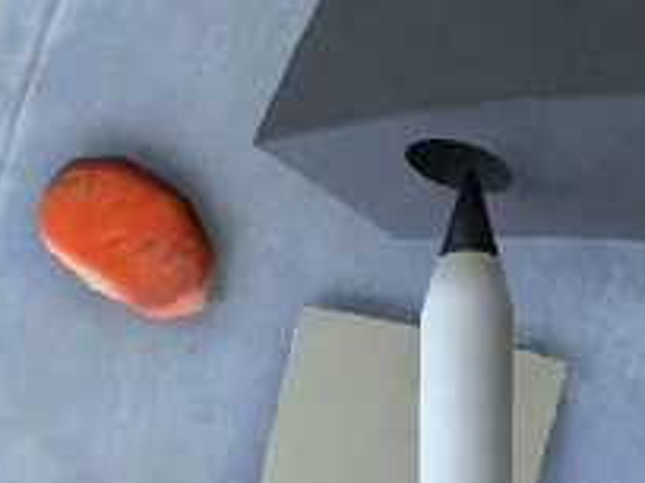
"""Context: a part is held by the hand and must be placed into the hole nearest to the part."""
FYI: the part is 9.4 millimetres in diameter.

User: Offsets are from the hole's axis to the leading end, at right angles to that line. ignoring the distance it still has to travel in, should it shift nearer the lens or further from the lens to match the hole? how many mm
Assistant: further from the lens, 4.1 mm
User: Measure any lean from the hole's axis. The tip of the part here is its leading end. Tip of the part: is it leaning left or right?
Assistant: Left.
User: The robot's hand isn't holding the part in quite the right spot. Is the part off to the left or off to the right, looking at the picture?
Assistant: It's off to the right.
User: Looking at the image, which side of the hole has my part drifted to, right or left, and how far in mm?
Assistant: Right, 1.1 mm
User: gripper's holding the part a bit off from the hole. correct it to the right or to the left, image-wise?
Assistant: to the left
